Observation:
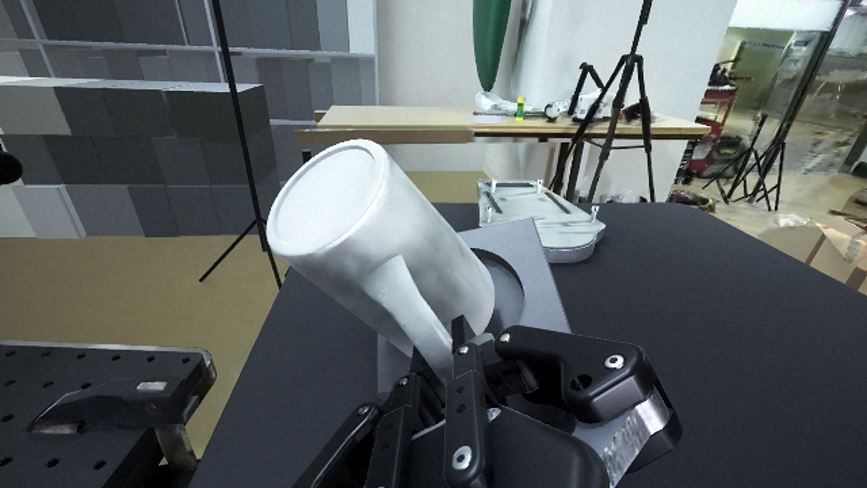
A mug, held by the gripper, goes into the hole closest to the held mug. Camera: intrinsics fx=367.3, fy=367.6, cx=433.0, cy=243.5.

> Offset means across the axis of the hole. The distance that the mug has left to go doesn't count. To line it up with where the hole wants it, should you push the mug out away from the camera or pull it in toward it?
Push out
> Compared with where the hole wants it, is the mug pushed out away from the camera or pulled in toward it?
Pulled in
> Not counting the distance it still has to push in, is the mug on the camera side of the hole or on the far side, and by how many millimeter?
On the camera side, 3.0 mm.
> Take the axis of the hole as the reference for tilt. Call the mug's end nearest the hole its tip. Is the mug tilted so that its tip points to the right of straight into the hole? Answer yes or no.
yes
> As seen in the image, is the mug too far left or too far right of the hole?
Too far left
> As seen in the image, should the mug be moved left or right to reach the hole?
Right
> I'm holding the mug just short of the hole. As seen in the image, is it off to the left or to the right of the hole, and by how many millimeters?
To the left, 18.2 mm
